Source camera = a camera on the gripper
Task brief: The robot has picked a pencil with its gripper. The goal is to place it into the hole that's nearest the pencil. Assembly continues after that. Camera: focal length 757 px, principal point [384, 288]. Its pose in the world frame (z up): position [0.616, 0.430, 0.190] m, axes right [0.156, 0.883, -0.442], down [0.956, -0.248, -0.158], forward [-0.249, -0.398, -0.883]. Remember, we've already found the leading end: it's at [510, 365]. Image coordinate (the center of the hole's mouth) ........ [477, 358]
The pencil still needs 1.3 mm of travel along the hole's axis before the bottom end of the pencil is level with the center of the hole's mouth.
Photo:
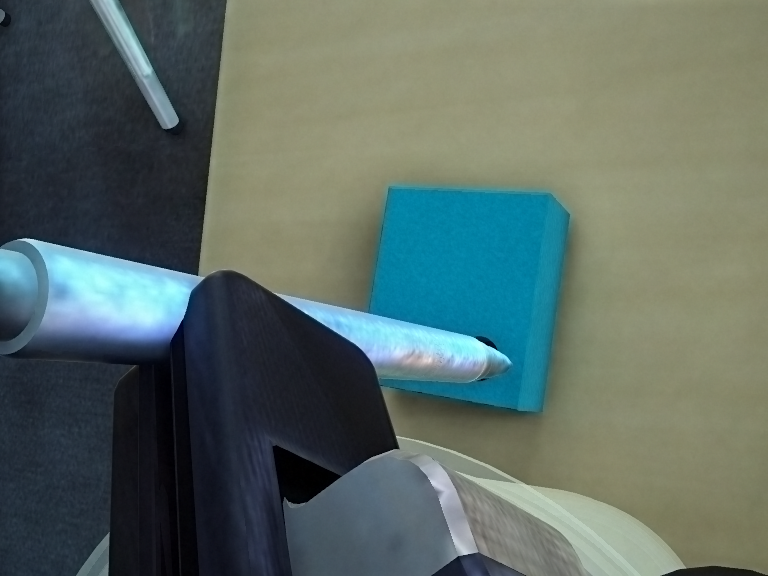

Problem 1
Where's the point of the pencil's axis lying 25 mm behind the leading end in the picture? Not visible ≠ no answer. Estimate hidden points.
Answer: [474, 359]
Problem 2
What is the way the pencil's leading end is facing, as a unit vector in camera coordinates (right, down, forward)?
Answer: [0.43, 0.14, 0.89]
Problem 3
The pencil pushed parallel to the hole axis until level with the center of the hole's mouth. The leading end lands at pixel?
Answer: [512, 366]
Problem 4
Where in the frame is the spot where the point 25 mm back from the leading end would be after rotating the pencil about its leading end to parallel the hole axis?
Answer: [473, 357]
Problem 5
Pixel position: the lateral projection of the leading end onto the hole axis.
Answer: [475, 358]
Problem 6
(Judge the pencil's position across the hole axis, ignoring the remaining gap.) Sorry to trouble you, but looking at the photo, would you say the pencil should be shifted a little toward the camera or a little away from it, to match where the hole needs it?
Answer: away
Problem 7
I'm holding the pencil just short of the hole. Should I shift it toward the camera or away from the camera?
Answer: I should shift it away from the camera.
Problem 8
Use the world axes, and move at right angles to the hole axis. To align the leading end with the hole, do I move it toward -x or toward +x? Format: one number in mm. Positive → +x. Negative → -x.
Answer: -3.4
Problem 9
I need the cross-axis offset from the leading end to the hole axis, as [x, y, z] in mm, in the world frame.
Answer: [-3.4, -7.9, 0.0]
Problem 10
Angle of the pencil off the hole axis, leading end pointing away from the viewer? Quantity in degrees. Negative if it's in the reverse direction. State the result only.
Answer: 1
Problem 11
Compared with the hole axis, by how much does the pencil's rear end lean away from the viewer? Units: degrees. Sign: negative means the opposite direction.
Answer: -1
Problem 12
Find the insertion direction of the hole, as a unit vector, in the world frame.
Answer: [0.00, 0.00, -1.00]
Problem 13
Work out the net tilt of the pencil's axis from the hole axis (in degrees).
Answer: 1
